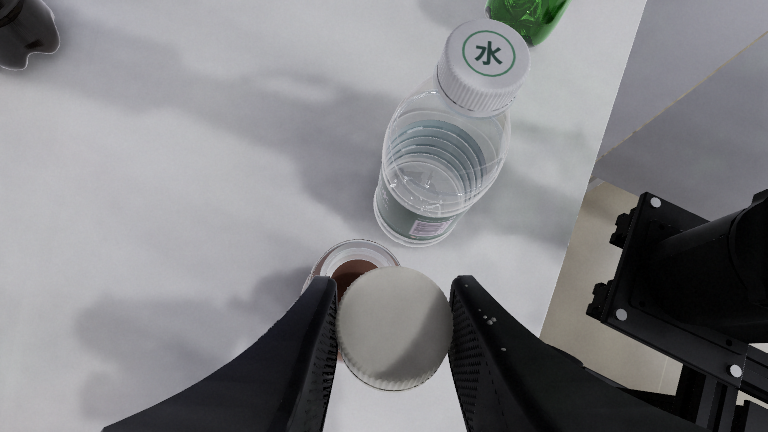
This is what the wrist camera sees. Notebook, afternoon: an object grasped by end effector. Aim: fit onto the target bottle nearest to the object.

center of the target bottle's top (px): x=359, y=280
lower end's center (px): x=392, y=334
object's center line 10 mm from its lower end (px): x=393, y=325
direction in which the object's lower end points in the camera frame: [-0.01, 0.50, 0.87]
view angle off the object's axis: 15 degrees
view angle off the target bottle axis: 9 degrees

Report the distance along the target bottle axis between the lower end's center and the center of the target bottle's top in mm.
Unclear from nearly end-on: about 0 to 12 mm. A side view would help.
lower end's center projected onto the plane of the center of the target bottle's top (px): x=390, y=335
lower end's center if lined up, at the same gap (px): x=359, y=276

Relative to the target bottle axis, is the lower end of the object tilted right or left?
right

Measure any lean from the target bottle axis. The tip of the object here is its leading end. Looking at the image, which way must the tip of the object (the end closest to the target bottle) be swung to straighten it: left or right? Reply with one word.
left

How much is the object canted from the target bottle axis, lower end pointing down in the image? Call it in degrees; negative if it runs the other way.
13

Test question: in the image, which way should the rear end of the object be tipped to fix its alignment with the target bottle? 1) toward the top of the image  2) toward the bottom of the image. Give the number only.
2

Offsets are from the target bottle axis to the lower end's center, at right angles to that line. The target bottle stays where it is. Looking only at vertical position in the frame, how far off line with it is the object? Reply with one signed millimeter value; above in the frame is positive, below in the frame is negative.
-16.9 mm

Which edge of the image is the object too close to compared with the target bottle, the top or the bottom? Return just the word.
bottom
